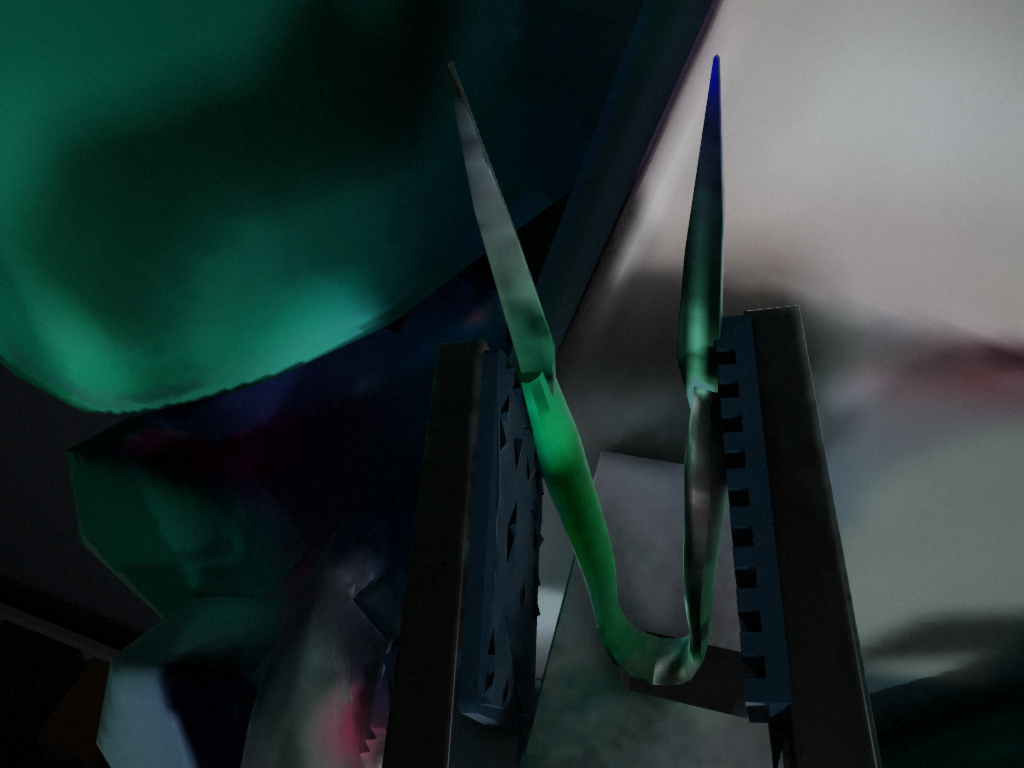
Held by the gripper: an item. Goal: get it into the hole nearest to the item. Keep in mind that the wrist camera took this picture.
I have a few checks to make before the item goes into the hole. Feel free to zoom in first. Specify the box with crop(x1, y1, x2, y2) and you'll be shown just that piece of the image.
crop(370, 368, 770, 768)
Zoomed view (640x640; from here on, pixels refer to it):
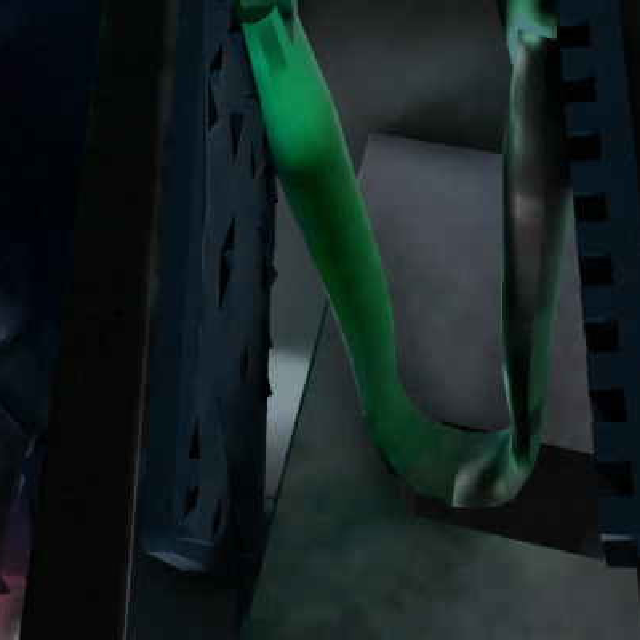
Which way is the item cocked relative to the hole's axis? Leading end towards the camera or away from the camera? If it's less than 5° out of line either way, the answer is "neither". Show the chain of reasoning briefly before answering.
Leading end at (462, 474)
50 mm back along its center line: (425, 212)
If it were straight, that would be at (504, 203)
The difference has a component of 21.0 px towards the camera
At about 8.57 px/mm, that's 21.0 / 8.57 = 2.5 mm
Its rear end leans asin(2.5 / 50) = 3° that way, so its leading end points away from the camera
=> neither
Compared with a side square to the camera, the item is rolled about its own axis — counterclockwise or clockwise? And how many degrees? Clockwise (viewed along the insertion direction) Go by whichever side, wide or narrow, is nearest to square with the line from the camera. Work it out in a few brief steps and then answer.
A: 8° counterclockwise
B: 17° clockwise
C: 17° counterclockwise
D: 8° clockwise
Across its leading end, its midline runs from (427, 467) to (497, 480)
Square to the camera, that would run from (427, 477) to (497, 470)
So it's rolled about 17° clockwise
=> B
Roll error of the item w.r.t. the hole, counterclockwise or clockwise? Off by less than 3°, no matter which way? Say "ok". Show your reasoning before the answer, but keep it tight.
Across its leading end, its midline runs from (427, 467) to (497, 480)
Matched to the hole, that would run from (427, 468) to (498, 479)
So it's rolled about 2° clockwise
=> ok
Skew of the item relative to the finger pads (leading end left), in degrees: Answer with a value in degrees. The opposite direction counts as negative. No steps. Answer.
3
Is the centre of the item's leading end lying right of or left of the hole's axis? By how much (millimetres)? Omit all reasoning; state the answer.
Left, 5.5 mm
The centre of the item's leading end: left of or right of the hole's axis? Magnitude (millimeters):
Left, 5.5 mm
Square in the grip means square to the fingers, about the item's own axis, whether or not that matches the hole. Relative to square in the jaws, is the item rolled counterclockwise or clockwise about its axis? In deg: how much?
Clockwise, 9°
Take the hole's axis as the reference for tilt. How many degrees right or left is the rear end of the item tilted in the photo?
8° left.
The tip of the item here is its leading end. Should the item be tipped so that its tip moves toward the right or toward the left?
Its tip should move toward the left.
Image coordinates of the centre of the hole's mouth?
(509, 485)
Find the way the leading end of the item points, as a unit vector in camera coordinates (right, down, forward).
[0.19, 0.72, 0.67]
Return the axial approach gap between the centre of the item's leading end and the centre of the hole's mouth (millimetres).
1.9 mm
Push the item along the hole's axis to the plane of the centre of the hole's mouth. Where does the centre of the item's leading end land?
(461, 481)
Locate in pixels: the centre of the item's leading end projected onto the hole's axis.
(511, 477)
